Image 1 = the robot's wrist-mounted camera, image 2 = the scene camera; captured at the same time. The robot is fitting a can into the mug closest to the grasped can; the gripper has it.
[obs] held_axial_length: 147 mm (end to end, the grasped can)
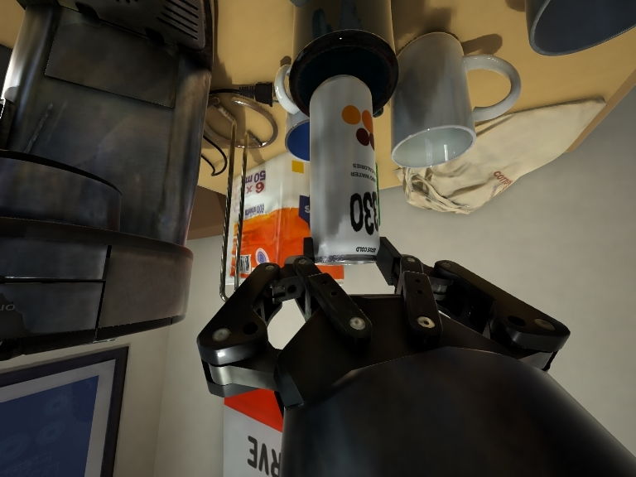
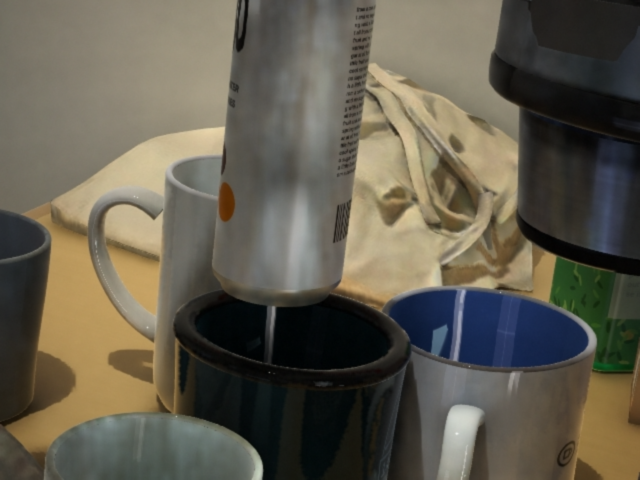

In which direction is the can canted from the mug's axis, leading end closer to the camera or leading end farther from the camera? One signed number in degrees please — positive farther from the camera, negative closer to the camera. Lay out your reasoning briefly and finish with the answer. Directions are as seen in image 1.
If it were straight, the can would be seen about 48° from end-on
It's seen about 47° from end-on
Its rear end leans 48 - 47 = 1° closer to the camera, so its leading end points farther from the camera
Final answer: +1

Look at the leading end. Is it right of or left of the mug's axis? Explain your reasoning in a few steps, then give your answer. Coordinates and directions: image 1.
Leading end at (339, 97), mug at (341, 90)
Gap along the axis ≈ 21.4 mm
Pushed straight in, it lands at (339, 76)
Its miss has a component of 2.1 px left
Scale that way ≈ 1.07 px/mm
Offset = 2.1 / 1.07 = 2.0 mm
Final answer: left

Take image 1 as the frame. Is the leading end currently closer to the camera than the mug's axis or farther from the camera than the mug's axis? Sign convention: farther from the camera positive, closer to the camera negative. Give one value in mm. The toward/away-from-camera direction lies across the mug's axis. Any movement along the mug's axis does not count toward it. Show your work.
Image 1: leading end at (339, 97), mug at (341, 90)
Image 2: leading end at (275, 288), mug at (292, 328)
Let g be the gap along the axis, d the offset away from image 1's camera, and s the offset to the right in image 1
s ≈ -1.9 mm
In image 1 it looks 5.1 mm out along the axis: 0.72 g + 0.69 d = 5.1
In image 2 it looks -9.1 mm across the axis (right is positive): 0.7 d - 0.72 s = -9.1
Solving: g = 21.4 mm, d = -15.0 mm
Final answer: -15.0

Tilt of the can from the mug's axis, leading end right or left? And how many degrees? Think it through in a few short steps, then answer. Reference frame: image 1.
Leading end at (339, 97)
50 mm back along its center line: (342, 148)
If it were straight, that would be at (340, 148)
The difference has a component of 1.9 px right
At about 1.18 px/mm, that's 1.9 / 1.18 = 1.6 mm
Its rear end leans asin(1.6 / 50) = 2° that way, so its leading end points left
Final answer: 2 deg left

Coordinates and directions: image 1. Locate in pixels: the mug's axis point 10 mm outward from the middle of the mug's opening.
(342, 99)

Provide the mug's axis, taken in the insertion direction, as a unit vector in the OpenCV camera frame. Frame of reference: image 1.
[0.01, -0.99, 0.17]

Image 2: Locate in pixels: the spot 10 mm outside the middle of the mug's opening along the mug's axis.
(295, 306)

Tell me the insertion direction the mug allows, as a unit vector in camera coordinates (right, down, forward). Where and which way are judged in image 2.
[-0.12, 0.94, 0.31]

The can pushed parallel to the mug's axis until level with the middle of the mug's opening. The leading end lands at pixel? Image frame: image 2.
(269, 336)

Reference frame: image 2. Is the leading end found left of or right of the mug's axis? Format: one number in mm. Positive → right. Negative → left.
-9.2
